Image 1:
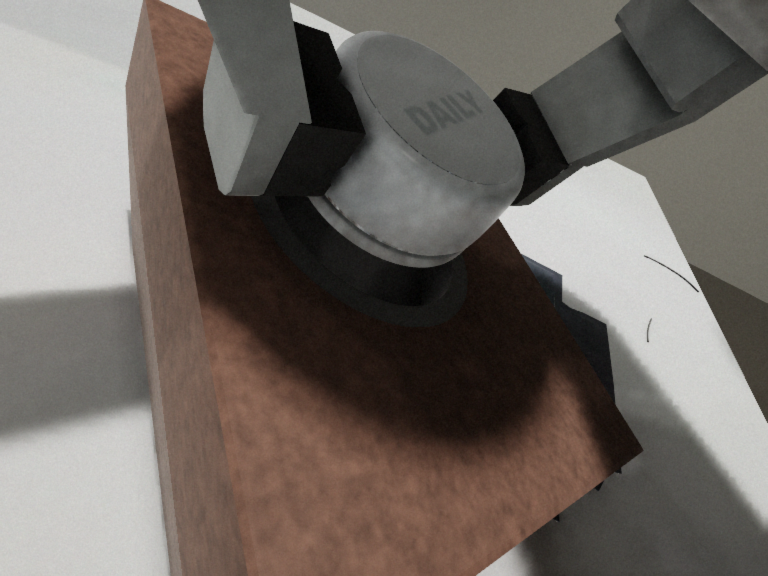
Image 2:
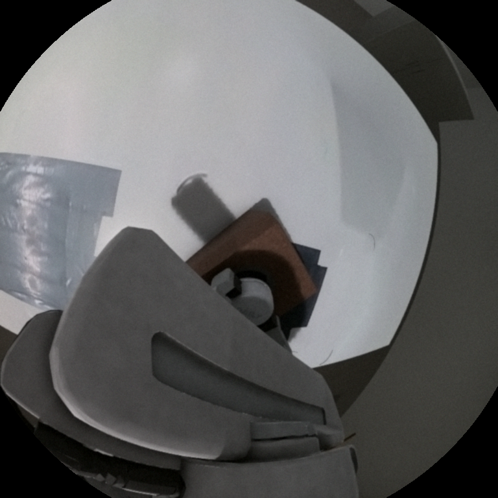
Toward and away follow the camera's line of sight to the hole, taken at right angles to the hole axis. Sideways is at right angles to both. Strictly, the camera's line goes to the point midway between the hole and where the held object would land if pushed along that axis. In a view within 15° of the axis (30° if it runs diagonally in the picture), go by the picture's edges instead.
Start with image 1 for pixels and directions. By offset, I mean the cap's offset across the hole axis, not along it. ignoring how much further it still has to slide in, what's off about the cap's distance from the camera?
it's too close
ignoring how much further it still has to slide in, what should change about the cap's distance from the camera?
make it farther
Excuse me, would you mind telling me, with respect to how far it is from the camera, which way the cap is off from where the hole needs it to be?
Too near the camera
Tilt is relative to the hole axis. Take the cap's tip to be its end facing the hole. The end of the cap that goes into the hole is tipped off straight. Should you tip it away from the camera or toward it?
toward
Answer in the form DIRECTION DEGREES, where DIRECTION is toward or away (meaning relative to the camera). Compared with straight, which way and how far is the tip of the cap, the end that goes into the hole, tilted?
away 10
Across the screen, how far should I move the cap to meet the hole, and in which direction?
2 mm to the right
